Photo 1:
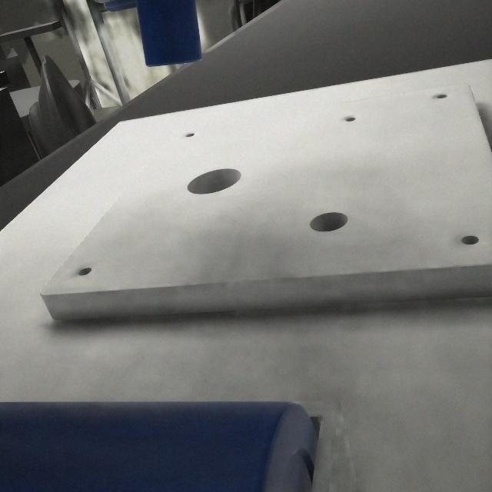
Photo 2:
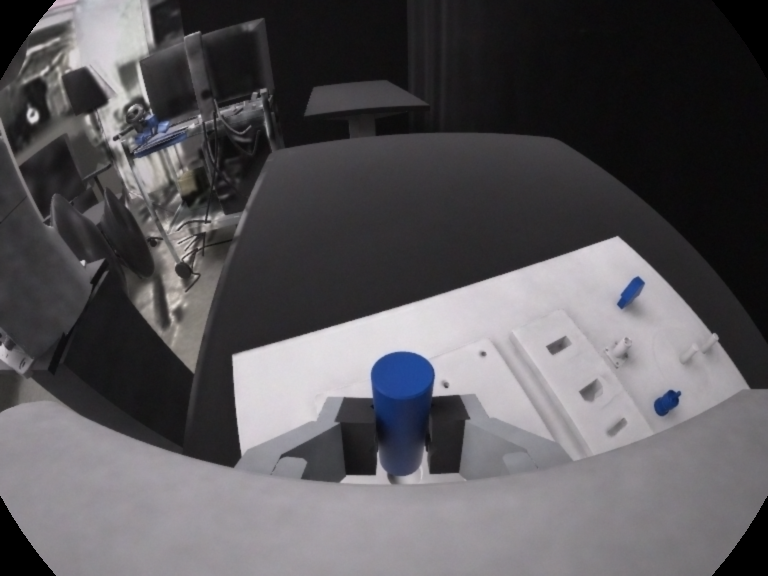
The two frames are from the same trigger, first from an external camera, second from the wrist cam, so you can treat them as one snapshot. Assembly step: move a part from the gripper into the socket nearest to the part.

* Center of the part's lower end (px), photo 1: (174, 63)
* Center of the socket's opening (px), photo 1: (214, 180)
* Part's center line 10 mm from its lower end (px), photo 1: (169, 25)
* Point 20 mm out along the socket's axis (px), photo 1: (196, 117)
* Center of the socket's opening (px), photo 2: (404, 472)
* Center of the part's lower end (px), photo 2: (400, 457)
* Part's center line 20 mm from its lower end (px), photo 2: (401, 431)
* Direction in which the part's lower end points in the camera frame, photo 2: [0.03, 0.84, 0.54]
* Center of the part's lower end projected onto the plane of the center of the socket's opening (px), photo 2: (399, 472)
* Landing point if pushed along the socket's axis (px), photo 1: (208, 180)
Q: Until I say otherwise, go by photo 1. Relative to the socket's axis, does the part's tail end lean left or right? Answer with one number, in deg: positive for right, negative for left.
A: 9
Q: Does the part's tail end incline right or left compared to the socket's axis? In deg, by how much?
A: Right, 9°
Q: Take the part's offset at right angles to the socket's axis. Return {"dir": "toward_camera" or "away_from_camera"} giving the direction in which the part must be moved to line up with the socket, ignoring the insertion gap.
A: {"dir": "toward_camera"}
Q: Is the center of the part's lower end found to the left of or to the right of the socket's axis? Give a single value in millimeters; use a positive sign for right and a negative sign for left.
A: -1.7
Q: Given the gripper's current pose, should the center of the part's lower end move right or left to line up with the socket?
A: Right
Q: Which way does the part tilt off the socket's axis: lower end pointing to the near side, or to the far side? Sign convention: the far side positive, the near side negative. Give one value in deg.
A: -10
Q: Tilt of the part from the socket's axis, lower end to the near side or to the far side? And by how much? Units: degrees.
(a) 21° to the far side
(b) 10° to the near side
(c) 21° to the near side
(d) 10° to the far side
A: b
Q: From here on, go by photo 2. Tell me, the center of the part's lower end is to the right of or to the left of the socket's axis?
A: Left
